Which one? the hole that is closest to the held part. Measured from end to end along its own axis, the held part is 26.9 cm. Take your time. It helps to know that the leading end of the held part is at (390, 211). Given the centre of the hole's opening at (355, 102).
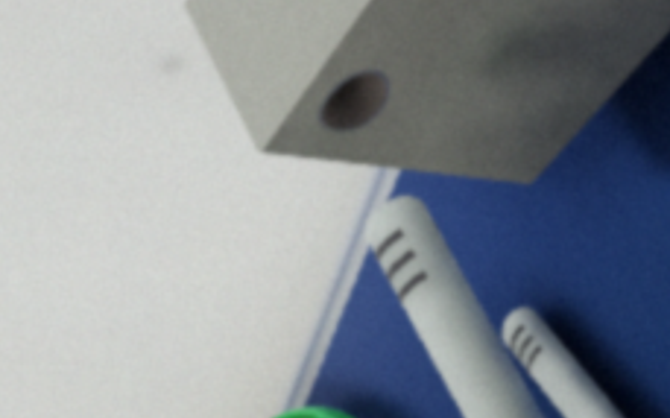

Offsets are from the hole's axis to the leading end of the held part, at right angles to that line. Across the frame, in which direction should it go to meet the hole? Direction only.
right

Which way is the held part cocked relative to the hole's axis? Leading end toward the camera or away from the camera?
toward

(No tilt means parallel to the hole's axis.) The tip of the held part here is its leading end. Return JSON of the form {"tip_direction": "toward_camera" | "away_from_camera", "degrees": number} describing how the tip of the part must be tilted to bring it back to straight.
{"tip_direction": "away_from_camera", "degrees": 7}

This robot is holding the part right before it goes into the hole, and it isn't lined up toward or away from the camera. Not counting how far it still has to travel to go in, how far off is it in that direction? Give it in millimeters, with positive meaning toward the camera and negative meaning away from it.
+4.9 mm

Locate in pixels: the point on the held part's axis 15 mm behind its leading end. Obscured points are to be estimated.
(457, 325)

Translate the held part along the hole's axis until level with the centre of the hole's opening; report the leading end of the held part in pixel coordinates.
(323, 88)

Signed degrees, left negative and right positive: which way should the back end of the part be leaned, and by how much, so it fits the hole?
-2°

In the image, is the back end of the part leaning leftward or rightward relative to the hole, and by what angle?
Rightward, 2°
